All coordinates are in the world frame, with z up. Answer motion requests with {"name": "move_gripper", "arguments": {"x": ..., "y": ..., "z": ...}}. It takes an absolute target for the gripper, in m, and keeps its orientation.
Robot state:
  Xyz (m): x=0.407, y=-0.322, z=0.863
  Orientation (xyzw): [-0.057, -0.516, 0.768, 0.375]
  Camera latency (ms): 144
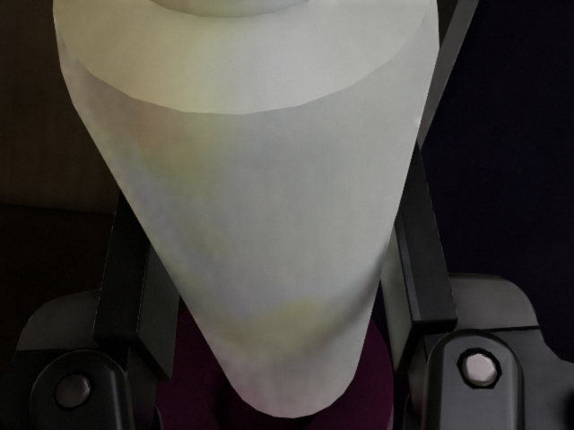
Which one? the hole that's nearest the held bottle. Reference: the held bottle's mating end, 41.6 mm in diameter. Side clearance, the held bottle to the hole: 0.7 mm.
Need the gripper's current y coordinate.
-0.322

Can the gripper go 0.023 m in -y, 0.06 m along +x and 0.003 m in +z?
{"name": "move_gripper", "arguments": {"x": 0.467, "y": -0.345, "z": 0.866}}
